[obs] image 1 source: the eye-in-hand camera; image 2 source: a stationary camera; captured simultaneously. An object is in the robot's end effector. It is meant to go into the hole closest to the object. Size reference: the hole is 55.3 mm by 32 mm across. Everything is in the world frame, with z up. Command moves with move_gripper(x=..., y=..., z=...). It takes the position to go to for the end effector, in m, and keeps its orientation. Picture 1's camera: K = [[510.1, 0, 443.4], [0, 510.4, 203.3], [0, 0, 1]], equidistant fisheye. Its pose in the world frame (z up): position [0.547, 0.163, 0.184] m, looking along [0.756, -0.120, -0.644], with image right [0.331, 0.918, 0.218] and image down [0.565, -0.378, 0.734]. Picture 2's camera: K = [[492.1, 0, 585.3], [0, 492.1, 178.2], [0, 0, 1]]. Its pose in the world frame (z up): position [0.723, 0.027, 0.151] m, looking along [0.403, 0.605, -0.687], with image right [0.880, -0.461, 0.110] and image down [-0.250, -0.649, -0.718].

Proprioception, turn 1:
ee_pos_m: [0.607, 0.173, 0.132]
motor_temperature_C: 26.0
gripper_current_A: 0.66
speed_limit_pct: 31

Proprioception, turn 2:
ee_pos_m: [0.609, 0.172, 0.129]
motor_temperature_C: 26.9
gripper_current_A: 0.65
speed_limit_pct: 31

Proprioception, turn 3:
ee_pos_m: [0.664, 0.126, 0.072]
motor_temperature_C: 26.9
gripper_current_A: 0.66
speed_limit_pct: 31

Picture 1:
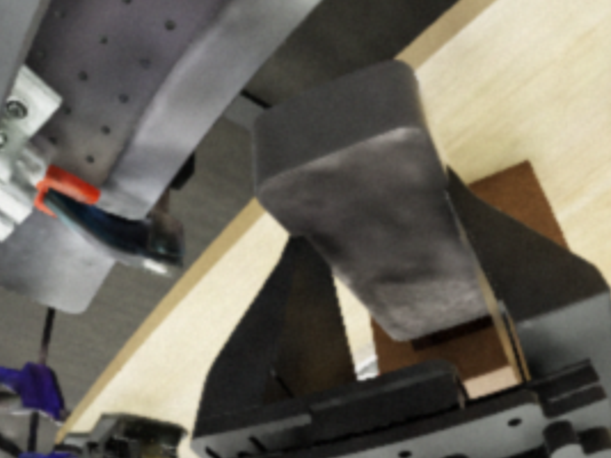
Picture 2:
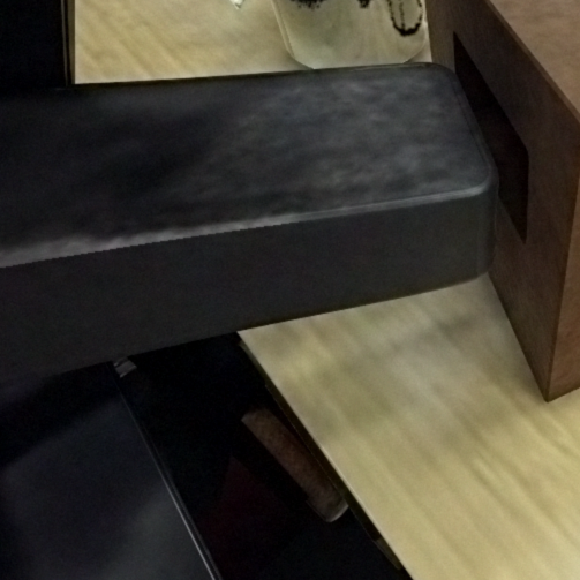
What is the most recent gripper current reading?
0.66 A

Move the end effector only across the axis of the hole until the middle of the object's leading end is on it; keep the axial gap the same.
move_gripper(x=0.664, y=0.132, z=0.076)

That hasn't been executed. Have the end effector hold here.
move_gripper(x=0.664, y=0.126, z=0.072)

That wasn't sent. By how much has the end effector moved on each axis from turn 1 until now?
[0.057, -0.047, -0.060]
